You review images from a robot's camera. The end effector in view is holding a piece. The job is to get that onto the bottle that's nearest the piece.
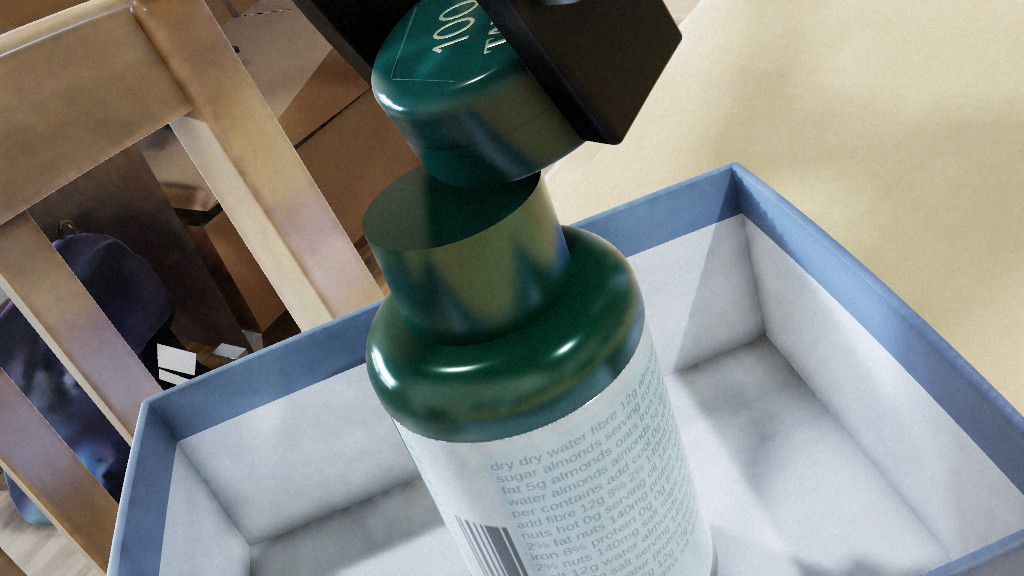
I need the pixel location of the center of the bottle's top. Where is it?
x=450, y=194
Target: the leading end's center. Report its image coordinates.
x=525, y=104
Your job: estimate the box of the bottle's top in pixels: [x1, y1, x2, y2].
[361, 145, 540, 251]
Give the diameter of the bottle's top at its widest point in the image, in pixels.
188
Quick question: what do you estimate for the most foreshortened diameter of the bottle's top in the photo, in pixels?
86
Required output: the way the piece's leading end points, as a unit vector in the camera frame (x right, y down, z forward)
[0.44, 0.63, 0.64]
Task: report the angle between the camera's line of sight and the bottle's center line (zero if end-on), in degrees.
63
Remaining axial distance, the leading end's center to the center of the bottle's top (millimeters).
6.9 mm
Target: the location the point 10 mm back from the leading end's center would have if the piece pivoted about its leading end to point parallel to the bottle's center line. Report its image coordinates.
x=507, y=49
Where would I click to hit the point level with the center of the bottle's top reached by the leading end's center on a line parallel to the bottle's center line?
x=537, y=140
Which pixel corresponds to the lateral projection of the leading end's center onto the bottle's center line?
x=436, y=158
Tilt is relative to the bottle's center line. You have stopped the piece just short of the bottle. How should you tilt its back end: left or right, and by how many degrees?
Right, 11°
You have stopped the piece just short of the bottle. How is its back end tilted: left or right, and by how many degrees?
Left, 11°
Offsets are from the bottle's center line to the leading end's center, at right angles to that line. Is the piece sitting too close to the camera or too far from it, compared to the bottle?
Too far
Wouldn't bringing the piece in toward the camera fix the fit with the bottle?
Yes
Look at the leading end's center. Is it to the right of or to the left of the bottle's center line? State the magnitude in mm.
16.8 mm right
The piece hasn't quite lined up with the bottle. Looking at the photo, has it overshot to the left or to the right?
It has overshot to the right.
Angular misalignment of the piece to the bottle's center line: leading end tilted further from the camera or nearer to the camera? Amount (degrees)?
8° further
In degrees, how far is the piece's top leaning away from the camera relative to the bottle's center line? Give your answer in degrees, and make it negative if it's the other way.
-8
